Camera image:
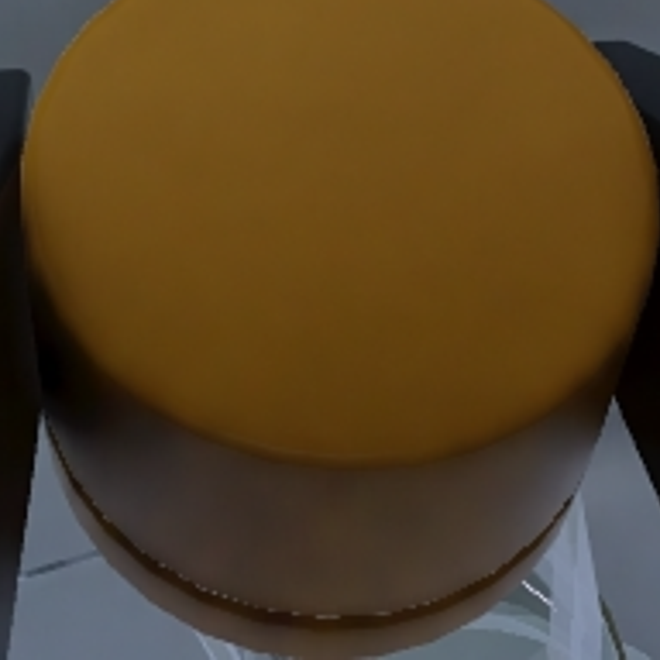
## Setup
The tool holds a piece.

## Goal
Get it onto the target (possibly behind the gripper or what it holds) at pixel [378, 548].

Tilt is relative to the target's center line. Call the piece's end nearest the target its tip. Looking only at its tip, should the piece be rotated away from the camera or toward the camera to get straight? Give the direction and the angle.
Toward the camera, 7°
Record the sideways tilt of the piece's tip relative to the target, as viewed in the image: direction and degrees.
Left, 12°
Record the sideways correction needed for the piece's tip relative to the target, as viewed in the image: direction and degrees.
Right, 12°
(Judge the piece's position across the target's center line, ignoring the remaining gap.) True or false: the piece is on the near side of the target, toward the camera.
False
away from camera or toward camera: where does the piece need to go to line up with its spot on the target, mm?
toward camera, 3.0 mm
